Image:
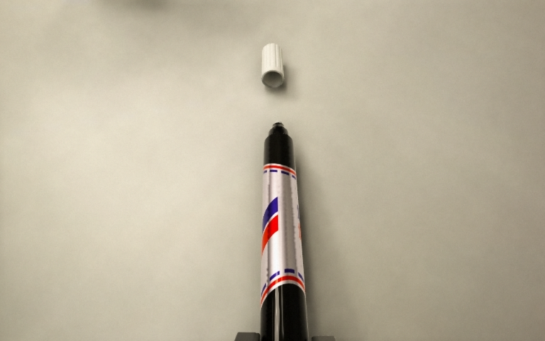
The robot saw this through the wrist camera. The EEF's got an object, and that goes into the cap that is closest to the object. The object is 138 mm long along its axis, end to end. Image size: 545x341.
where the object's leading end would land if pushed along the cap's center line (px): x=276, y=81

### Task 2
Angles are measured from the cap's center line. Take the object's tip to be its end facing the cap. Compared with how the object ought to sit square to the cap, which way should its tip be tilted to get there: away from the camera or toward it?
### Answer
Toward it

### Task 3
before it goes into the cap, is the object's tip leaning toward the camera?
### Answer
no

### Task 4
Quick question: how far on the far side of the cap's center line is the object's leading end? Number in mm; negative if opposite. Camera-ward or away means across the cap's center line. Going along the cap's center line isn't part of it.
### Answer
1.9

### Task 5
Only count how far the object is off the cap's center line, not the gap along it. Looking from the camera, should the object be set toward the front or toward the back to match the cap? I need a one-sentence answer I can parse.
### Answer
It should be set toward the front.
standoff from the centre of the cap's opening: 33.6 mm
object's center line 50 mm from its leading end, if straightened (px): x=280, y=197

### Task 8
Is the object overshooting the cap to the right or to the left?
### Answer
right

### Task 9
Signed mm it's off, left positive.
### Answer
-2.3 mm
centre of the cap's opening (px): x=272, y=79
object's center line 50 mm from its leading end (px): x=279, y=182
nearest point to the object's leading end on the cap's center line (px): x=273, y=119
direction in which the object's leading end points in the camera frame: [-0.01, -0.65, 0.76]
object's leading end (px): x=278, y=121
